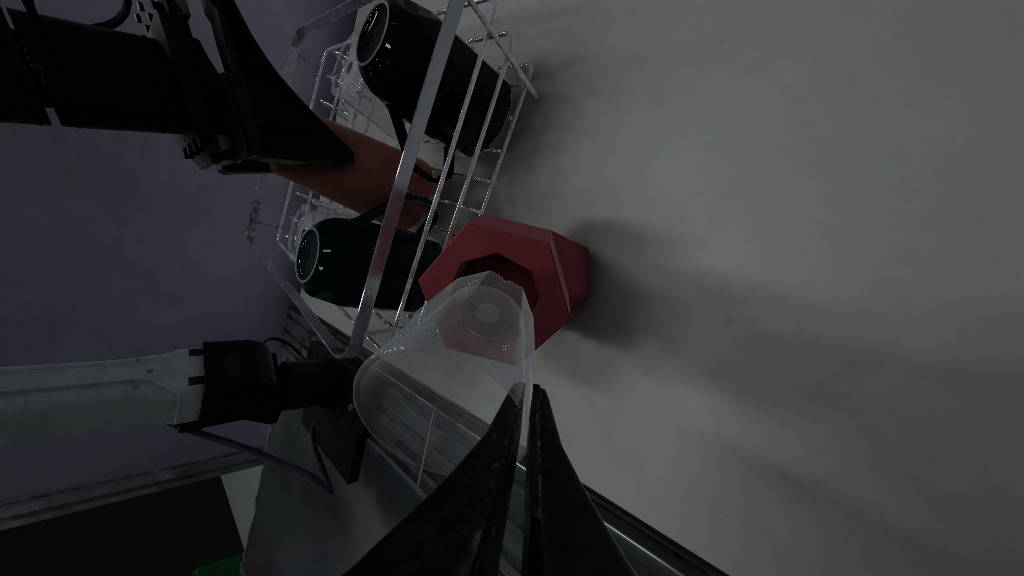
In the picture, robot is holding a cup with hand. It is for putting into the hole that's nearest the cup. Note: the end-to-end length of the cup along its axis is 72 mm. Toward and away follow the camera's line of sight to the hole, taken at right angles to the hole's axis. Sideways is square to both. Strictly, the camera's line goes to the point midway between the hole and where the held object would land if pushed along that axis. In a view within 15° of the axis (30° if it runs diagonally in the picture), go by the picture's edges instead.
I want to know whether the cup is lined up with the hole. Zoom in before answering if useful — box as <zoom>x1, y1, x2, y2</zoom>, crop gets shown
<zoom>310, 200, 570, 460</zoom>
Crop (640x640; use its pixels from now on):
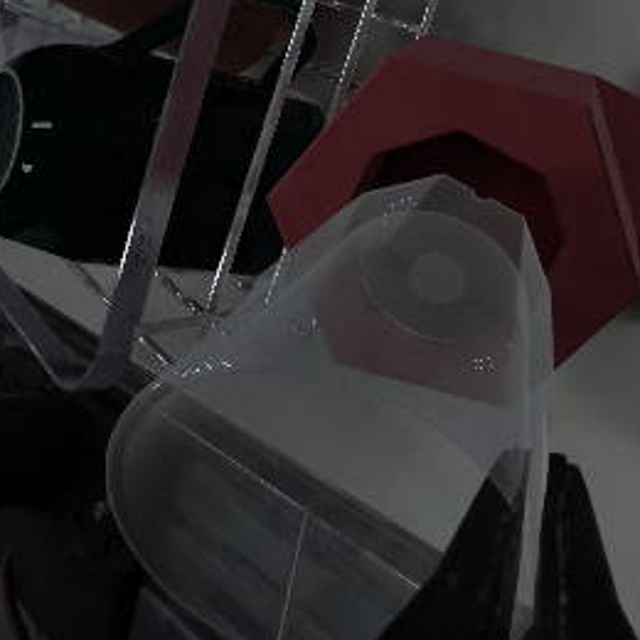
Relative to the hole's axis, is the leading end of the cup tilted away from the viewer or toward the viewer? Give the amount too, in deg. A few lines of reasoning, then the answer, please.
If it were straight, the cup would be seen about 26° from end-on
It's seen about 36° from end-on
Its tail end leans 36 - 26 = 10° away from the viewer, so its leading end points toward the viewer
Answer: 10 deg toward
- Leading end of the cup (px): [440, 271]
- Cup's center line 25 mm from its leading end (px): [409, 341]
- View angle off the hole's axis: 24 deg
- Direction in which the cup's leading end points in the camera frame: [0.18, -0.47, 0.86]
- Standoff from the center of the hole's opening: 15.0 mm
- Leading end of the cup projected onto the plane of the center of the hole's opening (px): [453, 247]
